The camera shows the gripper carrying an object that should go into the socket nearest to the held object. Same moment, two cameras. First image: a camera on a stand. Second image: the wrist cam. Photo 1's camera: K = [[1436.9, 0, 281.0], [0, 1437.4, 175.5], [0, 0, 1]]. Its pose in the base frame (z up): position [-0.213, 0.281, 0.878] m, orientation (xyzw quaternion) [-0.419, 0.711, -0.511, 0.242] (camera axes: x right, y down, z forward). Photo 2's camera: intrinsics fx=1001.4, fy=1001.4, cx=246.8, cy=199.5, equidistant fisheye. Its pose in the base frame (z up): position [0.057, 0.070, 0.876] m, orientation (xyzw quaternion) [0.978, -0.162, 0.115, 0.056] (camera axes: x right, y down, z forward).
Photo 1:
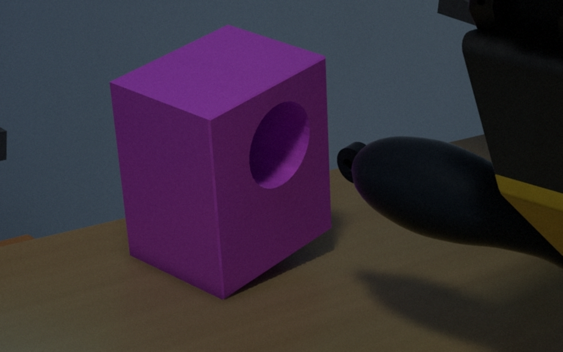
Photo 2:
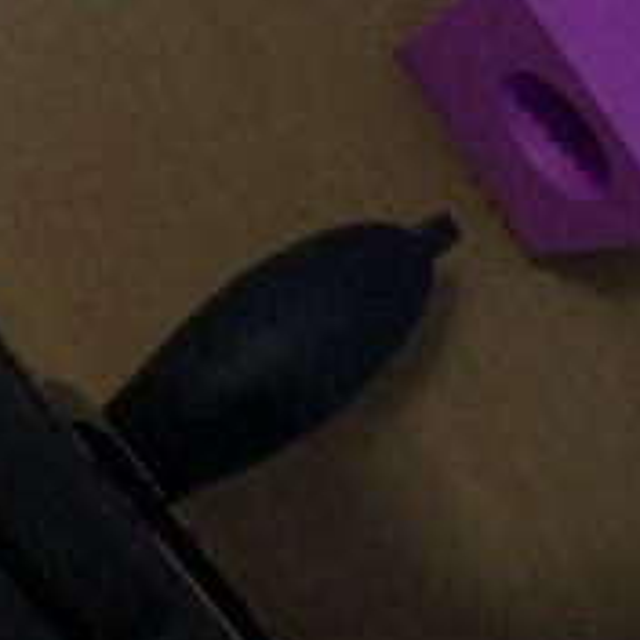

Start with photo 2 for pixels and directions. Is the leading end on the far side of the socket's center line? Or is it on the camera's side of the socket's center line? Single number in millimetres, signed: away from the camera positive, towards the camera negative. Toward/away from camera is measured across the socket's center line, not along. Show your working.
Photo 2: leading end at (451, 220), socket at (554, 138)
Photo 1: leading end at (342, 157), socket at (280, 145)
Let g be the gap along the axis, d the offset away from photo 2's camera, and s the offset downward in photo 2
s ≈ 0.1 mm
In photo 2 it looks 22.0 mm out along the axis: 0.91 g + 0.43 d = 22.0
In photo 1 it looks -3.2 mm across the axis (down is positive): 0.71 d - 0.71 s = -3.2
Solving: g = 26.3 mm, d = -4.4 mm
So: -4.4
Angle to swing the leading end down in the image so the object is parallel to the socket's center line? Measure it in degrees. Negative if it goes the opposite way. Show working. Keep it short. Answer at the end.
Leading end at (451, 220)
50 mm back along its center line: (211, 402)
If it were straight, that would be at (212, 404)
The difference has a component of 1.8 px up in the image
At about 6.28 px/mm, that's 1.8 / 6.28 = 0.3 mm
Its rear end leans asin(0.3 / 50) = 0° that way
So: 0
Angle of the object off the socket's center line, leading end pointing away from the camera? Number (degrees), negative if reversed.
3
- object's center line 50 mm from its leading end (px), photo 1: (474, 202)
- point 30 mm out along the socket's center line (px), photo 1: (352, 172)
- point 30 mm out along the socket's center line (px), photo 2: (429, 237)
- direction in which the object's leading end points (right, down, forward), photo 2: [0.80, -0.57, 0.20]
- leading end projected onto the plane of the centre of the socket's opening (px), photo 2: (562, 132)
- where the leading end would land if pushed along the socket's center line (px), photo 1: (278, 133)
